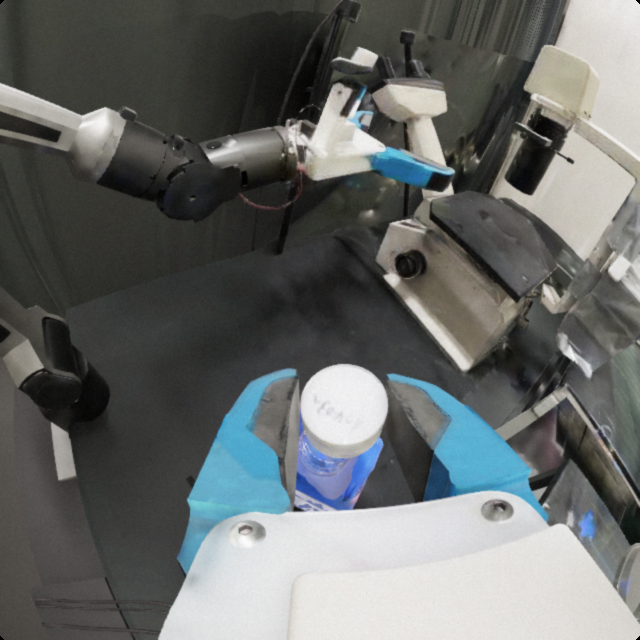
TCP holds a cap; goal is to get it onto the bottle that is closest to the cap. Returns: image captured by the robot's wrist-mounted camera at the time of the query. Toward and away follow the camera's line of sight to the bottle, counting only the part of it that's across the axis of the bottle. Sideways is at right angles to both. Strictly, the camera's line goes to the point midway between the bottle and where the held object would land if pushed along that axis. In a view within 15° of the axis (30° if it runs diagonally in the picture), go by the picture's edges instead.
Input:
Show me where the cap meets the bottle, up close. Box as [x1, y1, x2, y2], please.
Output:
[270, 350, 420, 500]
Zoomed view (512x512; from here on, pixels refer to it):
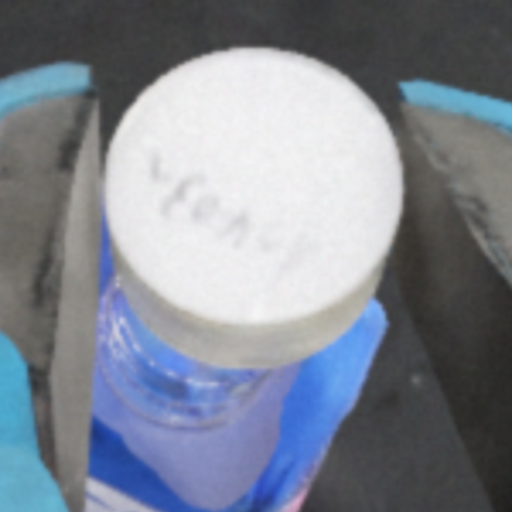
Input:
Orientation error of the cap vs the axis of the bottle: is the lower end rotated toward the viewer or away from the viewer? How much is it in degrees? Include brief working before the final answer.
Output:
Lower end at [249, 235]
20 mm back along its center line: [252, 189]
If it were straight, that would be at [281, 185]
The difference has a component of 17.6 px toward the viewer
At about 6.89 px/mm, that's 17.6 / 6.89 = 2.6 mm
Its rear end leans asin(2.6 / 20) = 7° that way, so its lower end points away from the viewer
=> away, 7 degrees
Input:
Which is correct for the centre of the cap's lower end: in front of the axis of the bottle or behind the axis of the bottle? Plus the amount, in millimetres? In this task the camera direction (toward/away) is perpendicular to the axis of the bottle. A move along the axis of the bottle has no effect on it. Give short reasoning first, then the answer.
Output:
Lower end at [249, 235], bottle at [209, 297]
Gap along the axis ≈ 33.4 mm
Pushed straight on, it lands at [209, 297]
Its miss has a component of 0.4 px away from the viewer
Scale that way ≈ 5.33 px/mm
Offset = 0.4 / 5.33 = 0.1 mm
=> behind, 0.1 mm
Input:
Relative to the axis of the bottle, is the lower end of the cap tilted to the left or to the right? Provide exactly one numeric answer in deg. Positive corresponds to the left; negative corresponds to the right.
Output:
-8
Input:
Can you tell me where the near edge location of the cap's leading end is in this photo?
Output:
[177, 351]
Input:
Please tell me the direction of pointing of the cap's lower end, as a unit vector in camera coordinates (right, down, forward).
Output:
[0.05, 0.59, 0.81]
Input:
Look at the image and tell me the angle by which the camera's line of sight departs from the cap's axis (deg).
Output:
18 degrees
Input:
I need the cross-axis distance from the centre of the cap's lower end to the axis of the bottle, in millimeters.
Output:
0.1 mm
